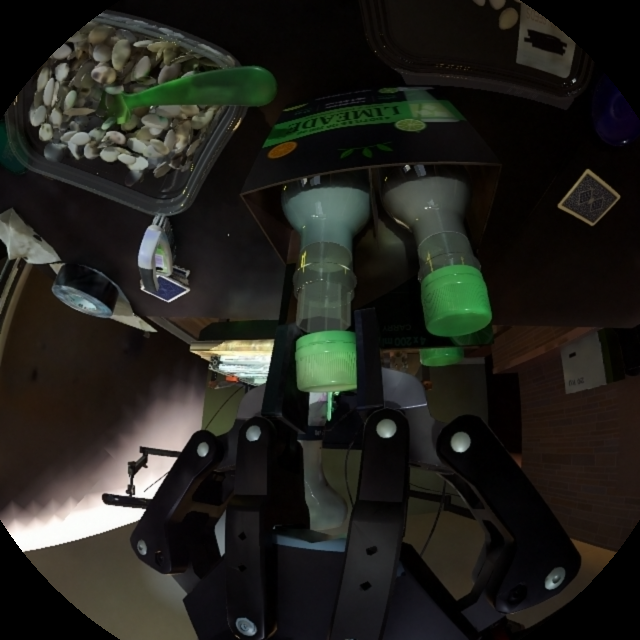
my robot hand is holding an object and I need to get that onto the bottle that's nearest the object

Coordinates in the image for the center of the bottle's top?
[322, 325]

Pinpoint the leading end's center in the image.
[329, 341]

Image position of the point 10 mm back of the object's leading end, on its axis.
[331, 367]

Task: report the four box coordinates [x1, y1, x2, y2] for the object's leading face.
[296, 330, 362, 350]

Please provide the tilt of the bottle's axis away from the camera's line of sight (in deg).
69

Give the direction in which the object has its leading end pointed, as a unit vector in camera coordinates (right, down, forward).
[-0.05, -0.93, 0.37]

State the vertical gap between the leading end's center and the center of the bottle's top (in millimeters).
5.6

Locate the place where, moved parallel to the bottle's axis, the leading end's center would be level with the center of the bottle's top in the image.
[330, 327]

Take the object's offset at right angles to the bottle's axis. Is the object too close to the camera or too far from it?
Too far

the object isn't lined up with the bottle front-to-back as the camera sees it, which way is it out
back, away from the camera

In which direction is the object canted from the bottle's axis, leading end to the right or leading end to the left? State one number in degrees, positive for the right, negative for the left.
-6

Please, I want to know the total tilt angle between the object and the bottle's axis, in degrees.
6
